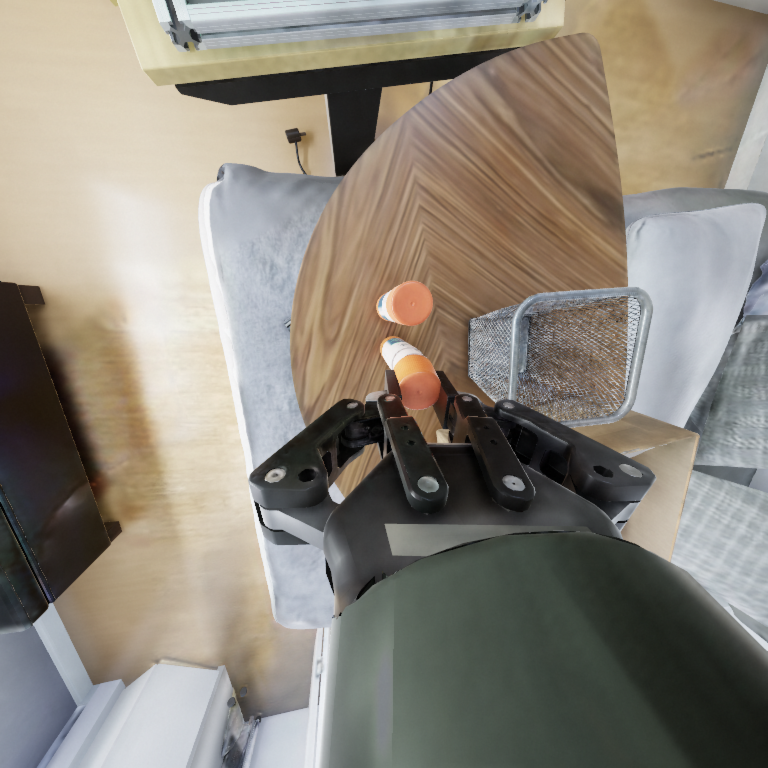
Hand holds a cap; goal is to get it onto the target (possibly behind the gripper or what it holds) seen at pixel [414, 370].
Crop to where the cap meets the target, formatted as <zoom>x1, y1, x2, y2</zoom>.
<zoom>360, 310, 460, 410</zoom>
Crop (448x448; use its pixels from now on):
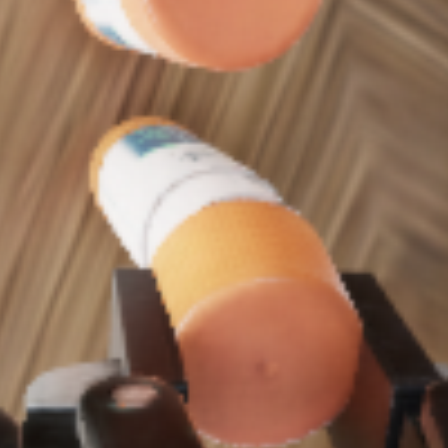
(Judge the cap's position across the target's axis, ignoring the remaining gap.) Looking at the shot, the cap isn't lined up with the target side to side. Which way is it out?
Left
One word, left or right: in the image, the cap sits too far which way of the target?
left
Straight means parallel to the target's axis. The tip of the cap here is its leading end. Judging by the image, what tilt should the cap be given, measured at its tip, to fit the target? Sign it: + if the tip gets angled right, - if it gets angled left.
-3°
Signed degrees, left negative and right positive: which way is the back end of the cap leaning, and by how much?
-3°
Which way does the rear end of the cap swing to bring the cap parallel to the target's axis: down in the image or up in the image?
Up
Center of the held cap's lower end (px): x=237, y=283
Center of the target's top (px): x=242, y=268
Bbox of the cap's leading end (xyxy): [145, 198, 328, 362]
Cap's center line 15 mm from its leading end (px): x=254, y=333
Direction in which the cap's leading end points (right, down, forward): [-0.06, -0.49, 0.87]
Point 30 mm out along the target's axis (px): x=296, y=319
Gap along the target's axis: 6 mm
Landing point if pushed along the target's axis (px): x=228, y=275
